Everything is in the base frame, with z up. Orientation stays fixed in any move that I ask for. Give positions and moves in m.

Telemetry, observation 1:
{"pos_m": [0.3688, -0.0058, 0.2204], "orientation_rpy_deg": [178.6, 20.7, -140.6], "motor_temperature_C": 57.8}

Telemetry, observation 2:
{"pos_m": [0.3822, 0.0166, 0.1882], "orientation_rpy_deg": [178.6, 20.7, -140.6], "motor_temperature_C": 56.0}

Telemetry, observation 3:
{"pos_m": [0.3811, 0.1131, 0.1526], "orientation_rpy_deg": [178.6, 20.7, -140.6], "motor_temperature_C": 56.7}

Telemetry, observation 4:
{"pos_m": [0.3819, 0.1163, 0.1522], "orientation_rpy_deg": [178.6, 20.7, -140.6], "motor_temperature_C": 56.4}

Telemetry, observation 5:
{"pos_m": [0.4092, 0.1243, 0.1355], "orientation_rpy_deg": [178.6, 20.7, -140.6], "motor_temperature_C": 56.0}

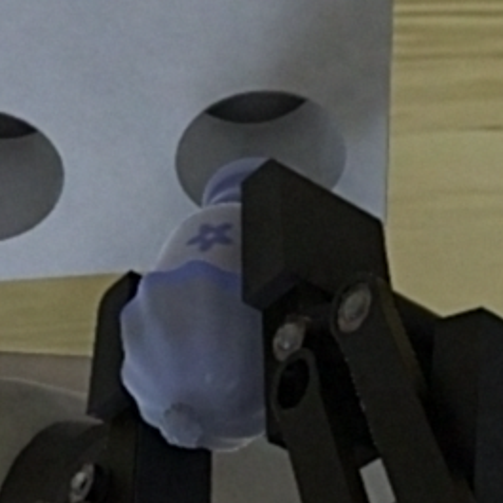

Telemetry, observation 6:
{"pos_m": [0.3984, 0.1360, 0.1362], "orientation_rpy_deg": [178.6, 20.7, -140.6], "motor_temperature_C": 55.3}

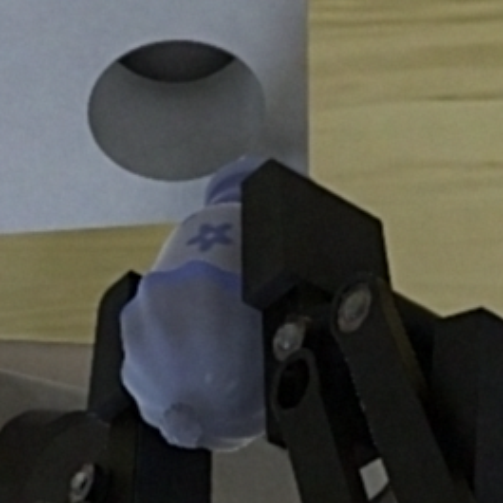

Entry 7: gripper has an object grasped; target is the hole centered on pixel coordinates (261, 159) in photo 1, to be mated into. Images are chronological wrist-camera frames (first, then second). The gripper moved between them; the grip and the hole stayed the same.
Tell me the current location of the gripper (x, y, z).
[0.3984, 0.1360, 0.1362]
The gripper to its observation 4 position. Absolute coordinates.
[0.3819, 0.1163, 0.1522]
